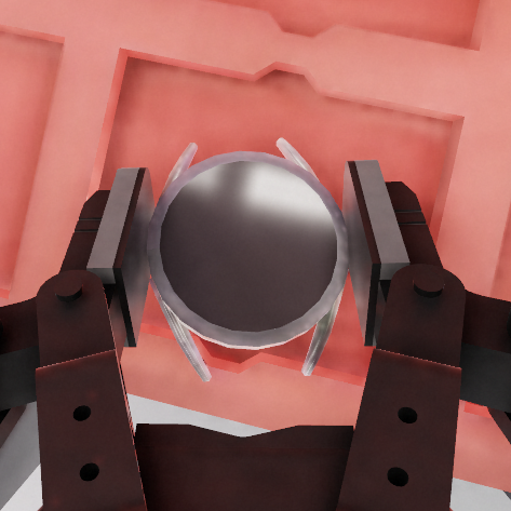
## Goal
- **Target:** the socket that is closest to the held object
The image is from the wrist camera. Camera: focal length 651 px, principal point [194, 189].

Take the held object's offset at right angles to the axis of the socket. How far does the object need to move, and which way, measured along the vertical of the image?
8.7 mm toward the top

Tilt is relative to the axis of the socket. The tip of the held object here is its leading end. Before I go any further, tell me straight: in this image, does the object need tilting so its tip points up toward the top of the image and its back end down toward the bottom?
Yes

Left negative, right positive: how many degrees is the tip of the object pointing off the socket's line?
-5°

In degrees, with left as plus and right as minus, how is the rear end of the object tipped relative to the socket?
-5°

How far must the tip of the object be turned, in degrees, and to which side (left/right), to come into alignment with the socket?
5 degrees, right

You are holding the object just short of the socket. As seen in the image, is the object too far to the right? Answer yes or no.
No
